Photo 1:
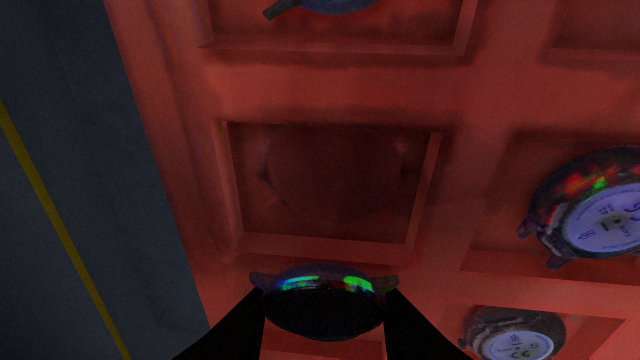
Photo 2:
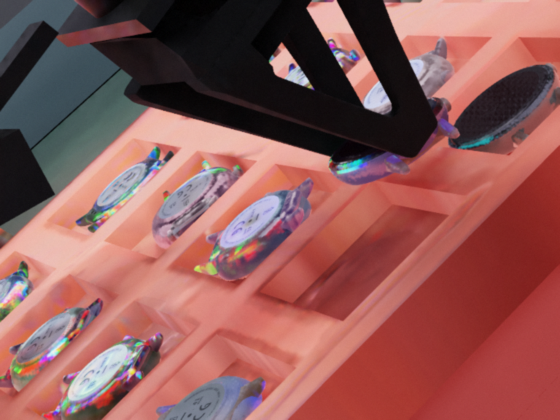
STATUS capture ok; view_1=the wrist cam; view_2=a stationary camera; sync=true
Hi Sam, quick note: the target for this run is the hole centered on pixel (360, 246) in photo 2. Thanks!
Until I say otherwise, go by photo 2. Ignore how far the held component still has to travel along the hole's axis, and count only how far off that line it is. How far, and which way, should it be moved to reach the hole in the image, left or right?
28.0 mm left

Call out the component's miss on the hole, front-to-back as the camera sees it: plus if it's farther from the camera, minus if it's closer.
+11.3 mm

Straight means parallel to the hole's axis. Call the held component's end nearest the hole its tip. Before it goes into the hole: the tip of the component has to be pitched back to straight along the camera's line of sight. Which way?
Away from the lens

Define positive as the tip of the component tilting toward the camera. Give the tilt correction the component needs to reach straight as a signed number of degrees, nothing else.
-6

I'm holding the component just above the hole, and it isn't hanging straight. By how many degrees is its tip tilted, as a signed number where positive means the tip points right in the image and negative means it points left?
-8°

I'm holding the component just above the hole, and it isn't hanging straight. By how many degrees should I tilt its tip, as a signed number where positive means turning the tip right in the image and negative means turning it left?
8°
